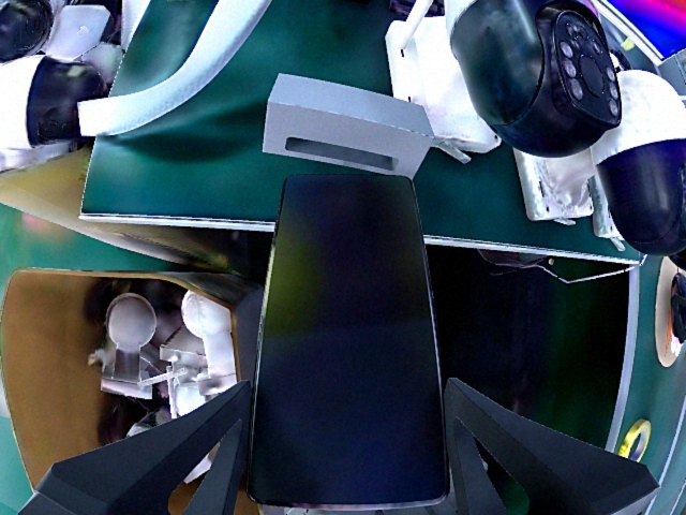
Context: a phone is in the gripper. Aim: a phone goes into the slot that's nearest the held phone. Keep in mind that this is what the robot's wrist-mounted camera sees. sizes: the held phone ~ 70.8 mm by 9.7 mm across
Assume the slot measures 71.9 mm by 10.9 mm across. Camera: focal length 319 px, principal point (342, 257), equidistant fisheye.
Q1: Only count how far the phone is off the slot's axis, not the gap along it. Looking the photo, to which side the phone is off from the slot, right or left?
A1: Right
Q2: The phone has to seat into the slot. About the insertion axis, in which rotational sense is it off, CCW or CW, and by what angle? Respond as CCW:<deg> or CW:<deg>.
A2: CCW:13.7
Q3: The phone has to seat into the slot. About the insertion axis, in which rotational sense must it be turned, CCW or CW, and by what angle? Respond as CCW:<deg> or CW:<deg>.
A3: CW:13.7
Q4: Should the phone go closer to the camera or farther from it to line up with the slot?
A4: Farther
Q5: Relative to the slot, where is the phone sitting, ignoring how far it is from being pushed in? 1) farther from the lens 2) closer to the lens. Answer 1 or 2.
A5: 2
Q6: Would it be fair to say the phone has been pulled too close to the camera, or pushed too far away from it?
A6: pulled
